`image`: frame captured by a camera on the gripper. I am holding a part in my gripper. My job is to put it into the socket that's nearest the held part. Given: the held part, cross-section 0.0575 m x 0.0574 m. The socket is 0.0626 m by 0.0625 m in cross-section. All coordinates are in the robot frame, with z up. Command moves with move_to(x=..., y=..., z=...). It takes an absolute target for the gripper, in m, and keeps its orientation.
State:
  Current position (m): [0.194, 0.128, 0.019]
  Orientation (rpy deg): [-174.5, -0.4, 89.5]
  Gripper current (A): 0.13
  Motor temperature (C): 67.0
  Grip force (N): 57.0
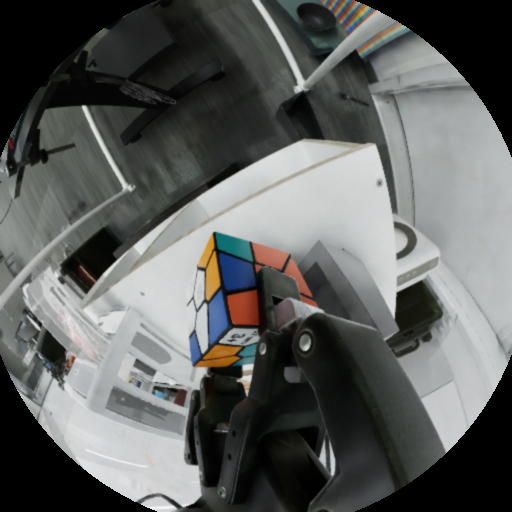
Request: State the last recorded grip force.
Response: 57.0 N
